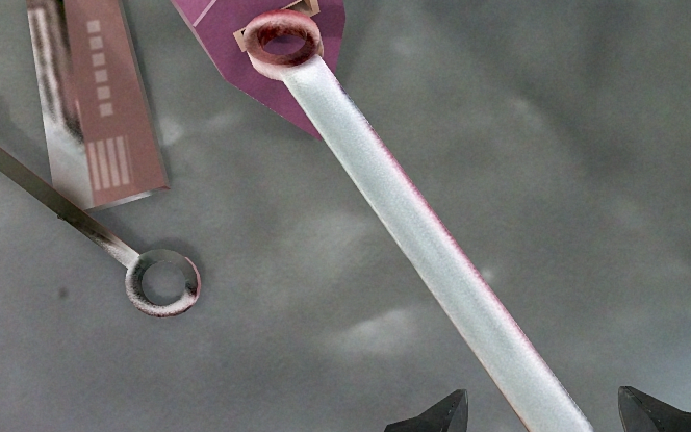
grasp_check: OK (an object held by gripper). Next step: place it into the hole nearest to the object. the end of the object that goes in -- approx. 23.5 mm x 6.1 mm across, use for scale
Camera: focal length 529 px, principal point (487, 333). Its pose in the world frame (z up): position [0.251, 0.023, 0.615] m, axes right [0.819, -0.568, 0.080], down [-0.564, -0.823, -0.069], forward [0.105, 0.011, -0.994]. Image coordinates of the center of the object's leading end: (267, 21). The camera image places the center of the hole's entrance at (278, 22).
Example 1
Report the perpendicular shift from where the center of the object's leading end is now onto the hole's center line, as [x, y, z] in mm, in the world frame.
[3.4, 0.0, -5.2]
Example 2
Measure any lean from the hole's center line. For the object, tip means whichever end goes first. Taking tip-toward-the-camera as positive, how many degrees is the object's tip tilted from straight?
-13 degrees
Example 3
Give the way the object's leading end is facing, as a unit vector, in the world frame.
[0.00, 0.97, -0.23]
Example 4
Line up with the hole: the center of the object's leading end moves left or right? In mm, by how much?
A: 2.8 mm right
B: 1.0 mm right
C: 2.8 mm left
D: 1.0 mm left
A
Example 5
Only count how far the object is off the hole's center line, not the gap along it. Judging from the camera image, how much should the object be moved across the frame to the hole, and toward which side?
2.8 mm toward the right
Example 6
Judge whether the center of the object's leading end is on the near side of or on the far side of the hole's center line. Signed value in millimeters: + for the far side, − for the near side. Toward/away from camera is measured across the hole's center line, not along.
-5.5
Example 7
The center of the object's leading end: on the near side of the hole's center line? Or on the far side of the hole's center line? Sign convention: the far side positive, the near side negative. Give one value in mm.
-5.5
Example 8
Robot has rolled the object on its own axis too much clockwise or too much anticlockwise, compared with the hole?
clockwise
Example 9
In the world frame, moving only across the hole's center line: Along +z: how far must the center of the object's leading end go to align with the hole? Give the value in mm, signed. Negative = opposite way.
-5.2
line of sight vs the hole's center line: 54°
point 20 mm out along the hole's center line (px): (311, 71)
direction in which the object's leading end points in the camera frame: [-0.57, -0.79, 0.24]
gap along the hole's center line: 1.6 mm
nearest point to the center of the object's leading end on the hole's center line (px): (281, 26)
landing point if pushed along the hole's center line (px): (264, 17)
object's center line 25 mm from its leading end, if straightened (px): (310, 84)
